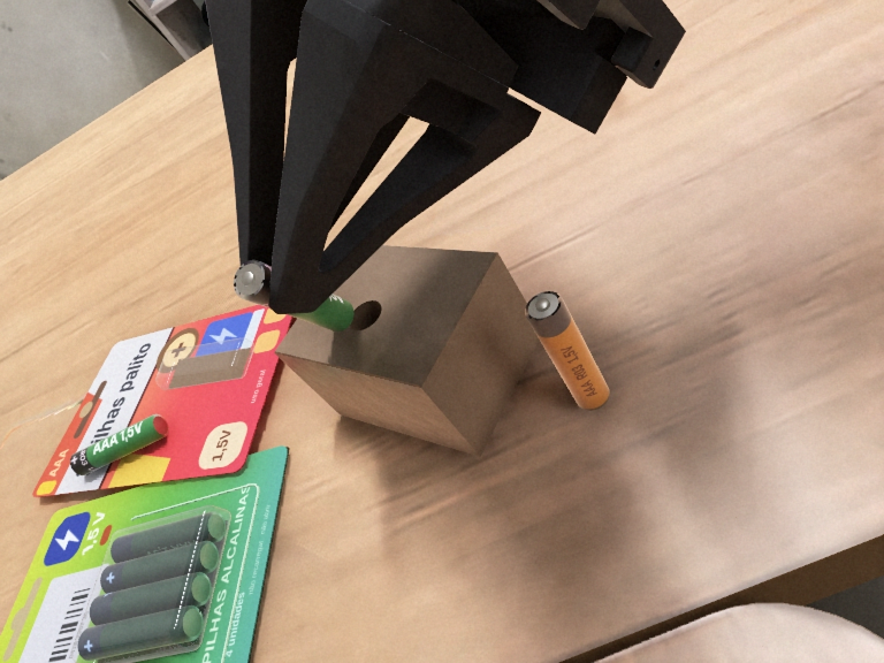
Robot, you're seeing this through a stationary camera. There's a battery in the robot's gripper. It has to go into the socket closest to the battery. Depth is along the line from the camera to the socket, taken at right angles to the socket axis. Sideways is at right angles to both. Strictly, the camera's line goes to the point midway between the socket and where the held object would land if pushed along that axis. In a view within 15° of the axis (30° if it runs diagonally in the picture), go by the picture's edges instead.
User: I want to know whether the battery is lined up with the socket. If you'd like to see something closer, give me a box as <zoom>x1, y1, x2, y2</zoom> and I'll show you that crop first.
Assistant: <zoom>290, 250, 410, 370</zoom>
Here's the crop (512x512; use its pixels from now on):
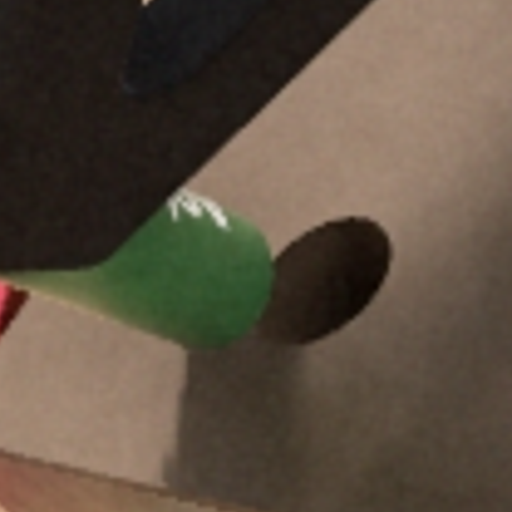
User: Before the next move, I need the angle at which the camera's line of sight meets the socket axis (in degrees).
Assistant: 53°
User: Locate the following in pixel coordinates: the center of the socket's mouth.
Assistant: (320,280)
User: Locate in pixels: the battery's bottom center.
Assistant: (214,281)
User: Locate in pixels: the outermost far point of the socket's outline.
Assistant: (288,244)
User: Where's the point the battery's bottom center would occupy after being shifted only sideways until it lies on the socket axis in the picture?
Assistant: (286,240)
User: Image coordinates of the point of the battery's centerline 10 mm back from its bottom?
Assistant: (138,251)
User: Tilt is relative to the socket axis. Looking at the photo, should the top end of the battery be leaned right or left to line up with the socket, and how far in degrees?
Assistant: Right, 14°
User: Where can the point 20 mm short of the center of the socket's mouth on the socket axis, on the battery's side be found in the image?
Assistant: (167,100)
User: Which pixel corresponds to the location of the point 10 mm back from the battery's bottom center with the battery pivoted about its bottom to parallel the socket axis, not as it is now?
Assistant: (136,193)
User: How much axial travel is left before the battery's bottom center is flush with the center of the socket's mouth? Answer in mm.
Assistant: 4.7 mm
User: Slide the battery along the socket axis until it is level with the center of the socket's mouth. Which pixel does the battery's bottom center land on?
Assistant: (249,321)
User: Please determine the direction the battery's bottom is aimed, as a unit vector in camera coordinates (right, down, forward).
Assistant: [0.38, 0.19, 0.90]
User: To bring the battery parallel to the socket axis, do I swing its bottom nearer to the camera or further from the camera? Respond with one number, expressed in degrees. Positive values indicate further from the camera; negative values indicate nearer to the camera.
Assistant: -24
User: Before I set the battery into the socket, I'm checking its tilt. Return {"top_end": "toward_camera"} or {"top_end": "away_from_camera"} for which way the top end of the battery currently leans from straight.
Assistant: {"top_end": "toward_camera"}
